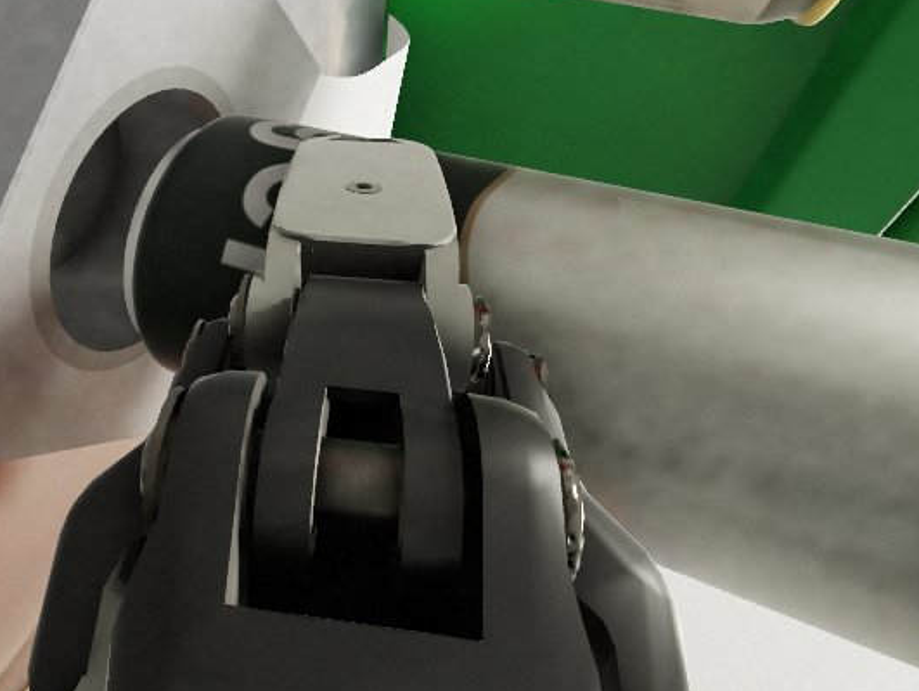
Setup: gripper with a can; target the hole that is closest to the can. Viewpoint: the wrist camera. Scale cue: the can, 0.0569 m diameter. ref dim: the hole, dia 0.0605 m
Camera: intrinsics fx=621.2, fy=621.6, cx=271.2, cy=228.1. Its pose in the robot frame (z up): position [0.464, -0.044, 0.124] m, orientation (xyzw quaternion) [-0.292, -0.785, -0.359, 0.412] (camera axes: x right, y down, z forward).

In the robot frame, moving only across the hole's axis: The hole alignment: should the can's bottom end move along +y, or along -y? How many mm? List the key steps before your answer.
Move toward the bottom of the picture ≈ 0.4 mm, along [0.91, 0.42, 0.00]
Move to the far side ≈ -3.0 mm, along [-0.42, 0.91, 0.00]
y: 0.4 × 0.42 + -3.0 × 0.91 = -2.6 mm
=> -y, 2.6 mm
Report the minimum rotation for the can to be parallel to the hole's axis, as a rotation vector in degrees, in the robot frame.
[-2, 5, 0]
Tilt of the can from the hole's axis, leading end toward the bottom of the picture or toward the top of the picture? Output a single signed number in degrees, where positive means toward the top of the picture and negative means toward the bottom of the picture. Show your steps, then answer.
Leading end at (190, 236)
50 mm back along its center line: (410, 300)
If it were straight, that would be at (402, 322)
The difference has a component of 24.1 px toward the top of the picture
At about 5.26 px/mm, that's 24.1 / 5.26 = 4.6 mm
Its rear end leans asin(4.6 / 50) = 5° that way, so its leading end points toward the bottom of the picture
=> -5
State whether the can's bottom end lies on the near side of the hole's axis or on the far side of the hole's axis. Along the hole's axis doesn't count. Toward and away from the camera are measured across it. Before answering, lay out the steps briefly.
Leading end at (190, 236), hole at (156, 224)
Gap along the axis ≈ 7.5 mm
Pushed straight in, it lands at (164, 225)
Its miss has a component of 7.5 px to the far side
Scale that way ≈ 2.48 px/mm
Offset = 7.5 / 2.48 = 3.0 mm
=> Far side
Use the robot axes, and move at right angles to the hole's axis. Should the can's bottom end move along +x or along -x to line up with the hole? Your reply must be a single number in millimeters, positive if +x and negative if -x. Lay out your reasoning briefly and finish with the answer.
Move toward the bottom of the picture ≈ 0.4 mm, along [0.91, 0.42, 0.00]
Move to the far side ≈ -3.0 mm, along [-0.42, 0.91, 0.00]
x: 0.4 × 0.91 + -3.0 × -0.42 = 1.6 mm
=> +1.6
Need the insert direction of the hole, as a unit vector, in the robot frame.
[0.00, 0.00, -1.00]
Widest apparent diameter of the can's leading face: 224 px
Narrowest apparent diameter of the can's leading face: 114 px
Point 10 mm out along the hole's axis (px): (192, 239)
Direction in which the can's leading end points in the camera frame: [-0.89, -0.24, 0.39]
